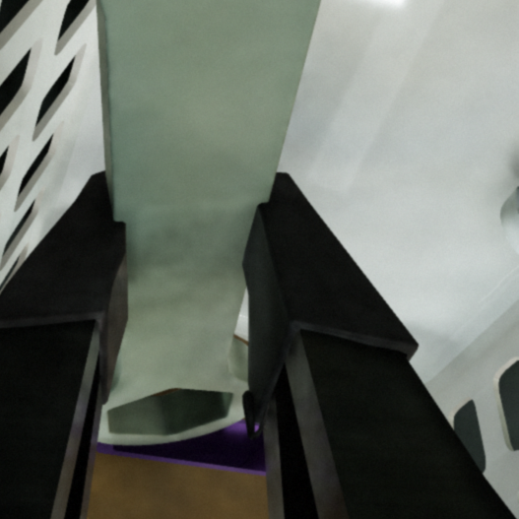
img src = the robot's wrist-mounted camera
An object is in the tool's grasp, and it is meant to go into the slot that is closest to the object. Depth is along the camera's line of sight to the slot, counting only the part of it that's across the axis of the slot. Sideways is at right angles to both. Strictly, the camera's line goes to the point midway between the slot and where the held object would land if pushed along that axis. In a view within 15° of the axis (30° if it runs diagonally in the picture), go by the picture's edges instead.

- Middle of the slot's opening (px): (197, 439)
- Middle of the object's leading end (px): (162, 423)
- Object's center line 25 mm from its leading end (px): (166, 380)
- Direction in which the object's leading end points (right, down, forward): [-0.02, 0.47, 0.88]
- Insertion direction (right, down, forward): [-0.29, 0.58, 0.76]
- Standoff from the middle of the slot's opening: 2 mm
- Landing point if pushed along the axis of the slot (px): (159, 427)

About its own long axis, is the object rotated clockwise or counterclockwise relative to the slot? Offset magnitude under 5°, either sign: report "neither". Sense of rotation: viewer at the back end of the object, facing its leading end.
Counterclockwise

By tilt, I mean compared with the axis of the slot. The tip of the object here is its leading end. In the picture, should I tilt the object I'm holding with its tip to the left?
Yes

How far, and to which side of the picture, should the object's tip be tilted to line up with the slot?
8° to the left

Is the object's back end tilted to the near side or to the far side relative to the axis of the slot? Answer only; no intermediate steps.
Near side

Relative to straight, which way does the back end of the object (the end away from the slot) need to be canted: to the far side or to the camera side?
Far side

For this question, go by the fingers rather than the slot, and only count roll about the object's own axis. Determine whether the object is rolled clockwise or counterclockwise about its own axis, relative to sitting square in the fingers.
Counterclockwise
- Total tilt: 18°
